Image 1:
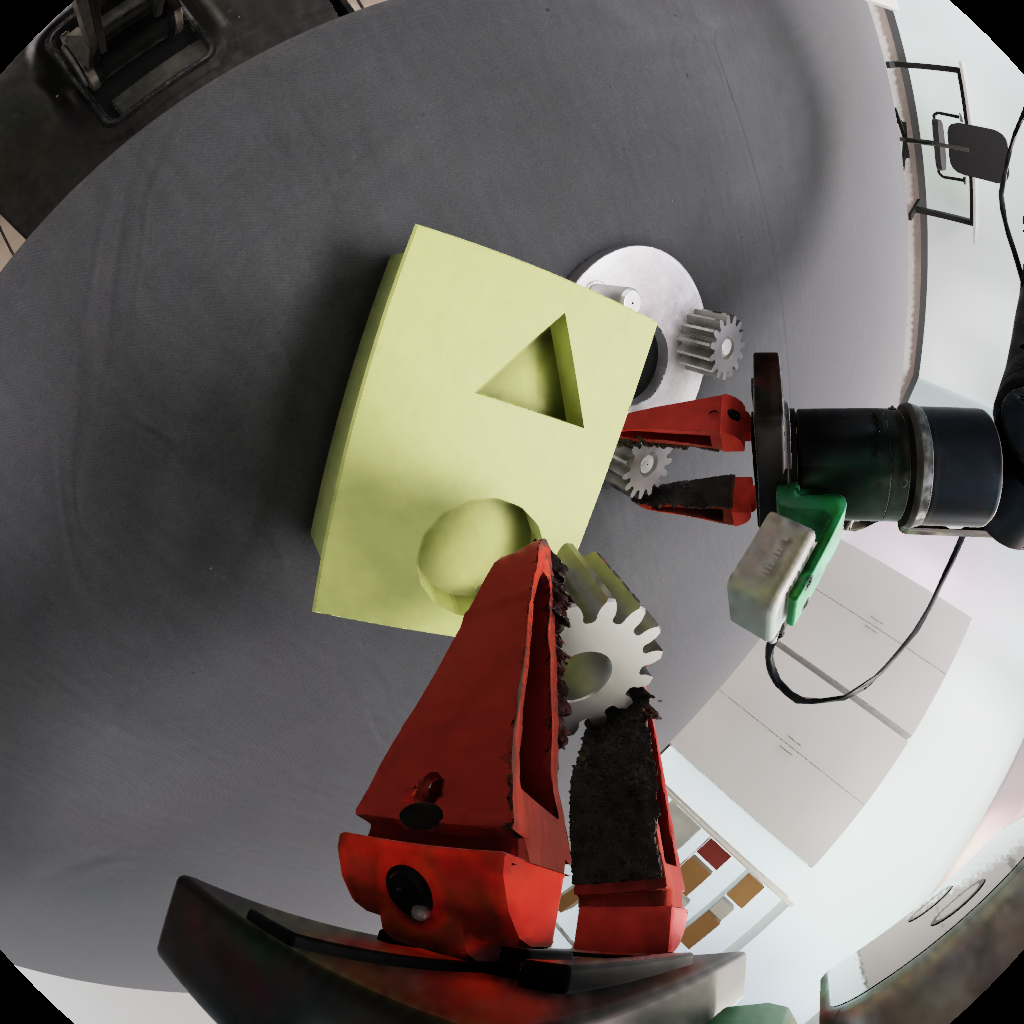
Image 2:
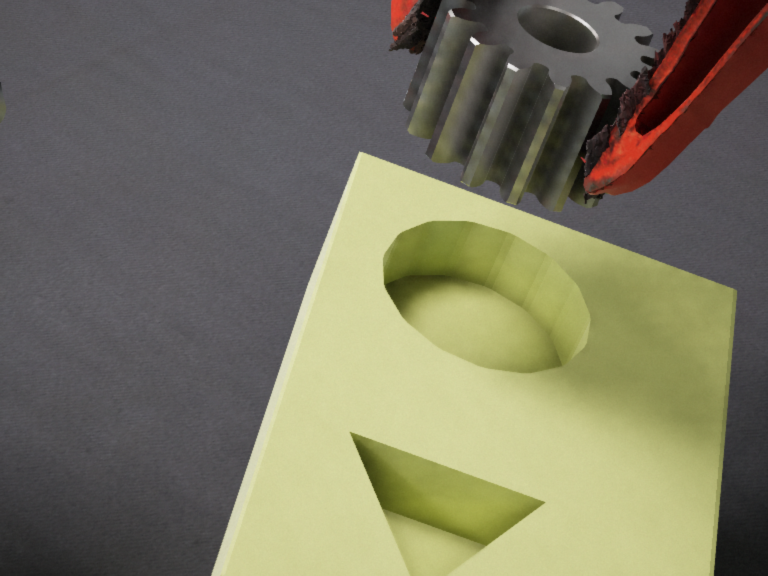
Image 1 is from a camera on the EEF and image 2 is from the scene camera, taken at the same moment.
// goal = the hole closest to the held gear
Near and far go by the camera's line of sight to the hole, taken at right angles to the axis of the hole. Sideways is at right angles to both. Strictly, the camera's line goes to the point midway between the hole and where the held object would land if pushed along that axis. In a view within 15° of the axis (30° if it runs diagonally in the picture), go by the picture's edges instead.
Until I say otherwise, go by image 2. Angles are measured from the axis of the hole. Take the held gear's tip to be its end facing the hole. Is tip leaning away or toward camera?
toward

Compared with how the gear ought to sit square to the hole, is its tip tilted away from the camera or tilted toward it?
Toward it

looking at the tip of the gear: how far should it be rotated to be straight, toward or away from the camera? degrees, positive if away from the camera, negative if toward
+5°

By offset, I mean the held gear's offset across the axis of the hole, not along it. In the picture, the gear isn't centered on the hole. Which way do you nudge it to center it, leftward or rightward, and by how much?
Rightward, 7.6 mm

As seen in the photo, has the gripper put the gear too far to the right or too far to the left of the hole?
It has put it too far to the left.

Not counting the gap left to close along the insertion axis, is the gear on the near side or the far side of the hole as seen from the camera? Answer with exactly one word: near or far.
near

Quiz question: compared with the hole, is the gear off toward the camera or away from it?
Toward it
